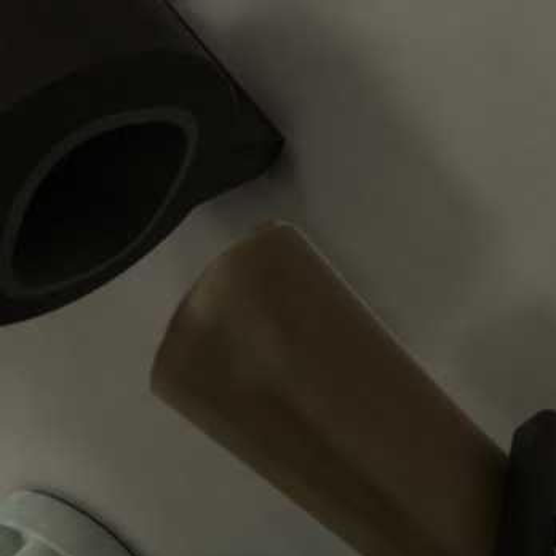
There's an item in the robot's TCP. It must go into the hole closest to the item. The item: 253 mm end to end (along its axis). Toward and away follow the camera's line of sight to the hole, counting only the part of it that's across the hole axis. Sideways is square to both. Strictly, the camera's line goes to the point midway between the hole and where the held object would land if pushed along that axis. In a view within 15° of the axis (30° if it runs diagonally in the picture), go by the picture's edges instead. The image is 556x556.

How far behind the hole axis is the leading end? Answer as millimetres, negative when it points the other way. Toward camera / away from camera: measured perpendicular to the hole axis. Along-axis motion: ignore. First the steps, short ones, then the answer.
Leading end at [214, 304], hole at [104, 209]
Gap along the axis ≈ 25.0 mm
Pushed straight in, it lands at [74, 162]
Its miss has a component of 55.3 px toward the viewer
Scale that way ≈ 3.51 px/mm
Offset = 55.3 / 3.51 = 15.8 mm
Final answer: -15.8
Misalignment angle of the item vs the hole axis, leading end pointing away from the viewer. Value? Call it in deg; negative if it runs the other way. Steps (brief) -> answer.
Leading end at [214, 304]
50 mm back along its center line: [456, 519]
If it were straight, that would be at [433, 524]
The difference has a component of 14.6 px toward the viewer
At about 2.72 px/mm, that's 14.6 / 2.72 = 5.4 mm
Its tail end leans asin(5.4 / 50) = 6° that way, so its leading end points away from the viewer
Final answer: 6
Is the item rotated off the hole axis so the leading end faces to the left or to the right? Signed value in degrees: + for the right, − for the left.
-4
